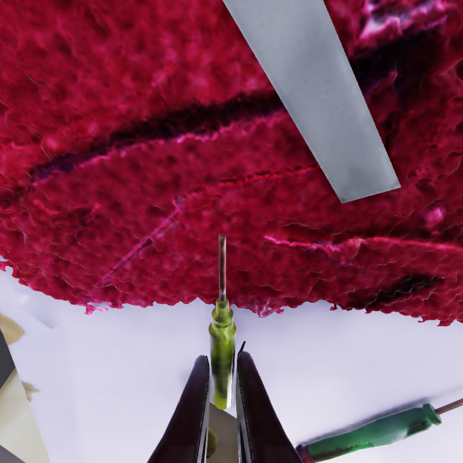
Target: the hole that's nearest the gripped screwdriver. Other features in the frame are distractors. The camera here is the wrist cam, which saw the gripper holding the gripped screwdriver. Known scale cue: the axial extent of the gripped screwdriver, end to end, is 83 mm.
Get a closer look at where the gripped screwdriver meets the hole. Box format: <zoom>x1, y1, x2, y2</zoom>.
<zoom>170, 303, 330, 463</zoom>
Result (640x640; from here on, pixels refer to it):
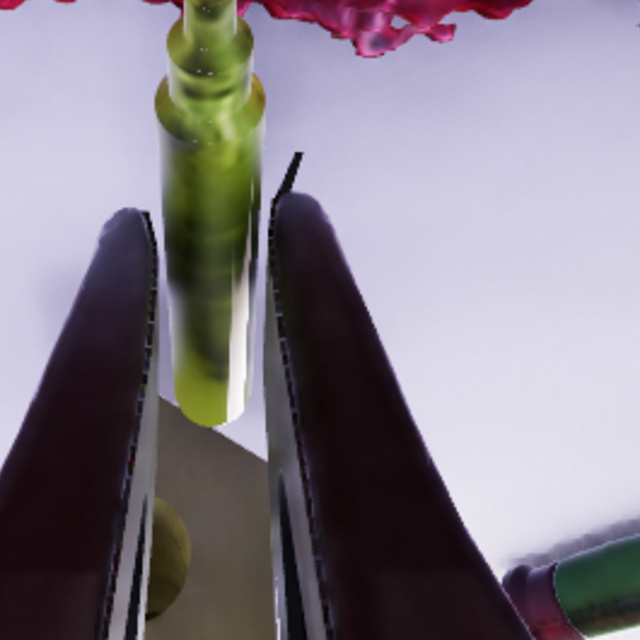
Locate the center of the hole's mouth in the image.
[134, 557]
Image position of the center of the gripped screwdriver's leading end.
[213, 386]
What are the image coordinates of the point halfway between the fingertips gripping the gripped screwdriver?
[212, 245]
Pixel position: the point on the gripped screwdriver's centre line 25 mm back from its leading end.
[211, 253]
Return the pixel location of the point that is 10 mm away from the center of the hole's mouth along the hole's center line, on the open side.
[129, 518]
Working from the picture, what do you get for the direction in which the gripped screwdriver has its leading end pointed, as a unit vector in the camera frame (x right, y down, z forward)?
[-0.01, 0.84, 0.55]
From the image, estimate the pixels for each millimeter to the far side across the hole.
11.3
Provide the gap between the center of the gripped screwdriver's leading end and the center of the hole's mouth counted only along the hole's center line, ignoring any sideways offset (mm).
19.3
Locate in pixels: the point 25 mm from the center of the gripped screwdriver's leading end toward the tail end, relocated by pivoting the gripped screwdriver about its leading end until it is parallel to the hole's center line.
[209, 253]
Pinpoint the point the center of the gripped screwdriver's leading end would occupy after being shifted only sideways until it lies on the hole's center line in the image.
[124, 479]
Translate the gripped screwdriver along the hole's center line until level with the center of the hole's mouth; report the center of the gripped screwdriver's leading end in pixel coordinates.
[215, 468]
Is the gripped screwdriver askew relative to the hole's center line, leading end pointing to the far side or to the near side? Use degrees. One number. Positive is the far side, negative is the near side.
0
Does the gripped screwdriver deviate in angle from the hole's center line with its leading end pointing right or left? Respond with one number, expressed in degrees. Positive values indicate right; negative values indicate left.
0
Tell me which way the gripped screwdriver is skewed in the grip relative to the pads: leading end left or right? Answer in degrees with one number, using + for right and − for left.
1
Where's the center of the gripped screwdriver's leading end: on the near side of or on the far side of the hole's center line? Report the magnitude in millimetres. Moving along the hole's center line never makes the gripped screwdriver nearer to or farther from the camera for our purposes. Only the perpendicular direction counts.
7.0 mm to the far side
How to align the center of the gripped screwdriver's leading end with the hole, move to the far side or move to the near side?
Near side
